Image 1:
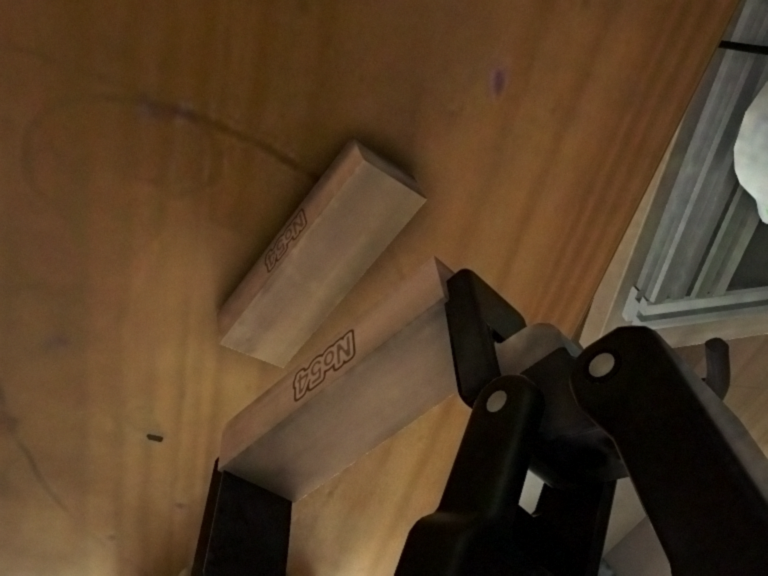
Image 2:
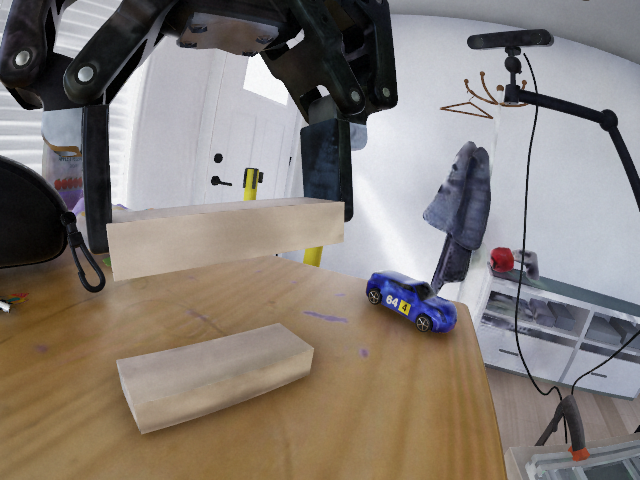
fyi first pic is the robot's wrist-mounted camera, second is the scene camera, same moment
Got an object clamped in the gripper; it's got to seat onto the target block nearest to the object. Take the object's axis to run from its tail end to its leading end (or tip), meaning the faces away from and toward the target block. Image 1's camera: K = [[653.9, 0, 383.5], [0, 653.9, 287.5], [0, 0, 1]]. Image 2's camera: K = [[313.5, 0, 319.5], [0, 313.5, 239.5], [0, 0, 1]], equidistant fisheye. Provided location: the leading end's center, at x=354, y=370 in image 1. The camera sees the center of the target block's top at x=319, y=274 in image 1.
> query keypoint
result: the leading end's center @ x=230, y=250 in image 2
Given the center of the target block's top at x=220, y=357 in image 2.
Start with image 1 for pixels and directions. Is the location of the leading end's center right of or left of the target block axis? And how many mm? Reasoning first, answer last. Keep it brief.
Leading end at x=354, y=370, target block at x=319, y=274
Gap along the axis ≈ 42.3 mm
Pushed straight on, it lands at x=325, y=272
Its miss has a component of 6.4 px right
Scale that way ≈ 3.32 px/mm
Offset = 6.4 / 3.32 = 1.9 mm
So: right, 1.9 mm

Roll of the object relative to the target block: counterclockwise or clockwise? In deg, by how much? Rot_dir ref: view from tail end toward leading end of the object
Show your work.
Across its leading end, its midline runs from x=258, y=443 to x=468, y=283
Matched to the target block, that would run from x=271, y=449 to x=455, y=274
So it's rolled about 7° clockwise
So: clockwise, 7°

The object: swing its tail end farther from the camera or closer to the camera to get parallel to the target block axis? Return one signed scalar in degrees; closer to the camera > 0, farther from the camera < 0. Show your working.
Leading end at x=354, y=370
10 mm back along its center line: x=356, y=400
If it were straight, that would be at x=363, y=399
The difference has a component of 0.7 px closer to the camera
At about 2.73 px/mm, that's 0.7 / 2.73 = 0.3 mm
Its tail end leans asin(0.3 / 10) = 2° that way, so its leading end points farther from the camera
So: -2

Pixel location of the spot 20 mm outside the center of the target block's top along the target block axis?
x=331, y=316

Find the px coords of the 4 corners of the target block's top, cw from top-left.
x=363, y=157, x=429, y=199, x=283, y=369, x=216, y=344

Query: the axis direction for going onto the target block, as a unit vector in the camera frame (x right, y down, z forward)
[-0.24, -0.61, 0.76]

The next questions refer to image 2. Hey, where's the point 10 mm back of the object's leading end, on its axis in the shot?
x=228, y=220

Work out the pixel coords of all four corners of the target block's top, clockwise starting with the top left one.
x=115, y=359, x=279, y=321, x=315, y=348, x=132, y=406

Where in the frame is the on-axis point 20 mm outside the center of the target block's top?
x=221, y=311

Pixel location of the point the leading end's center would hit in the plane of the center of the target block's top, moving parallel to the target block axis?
x=225, y=358

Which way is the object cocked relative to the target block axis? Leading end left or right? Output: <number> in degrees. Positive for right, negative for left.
8

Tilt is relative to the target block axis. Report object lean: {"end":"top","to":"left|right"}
{"end":"top","to":"left"}
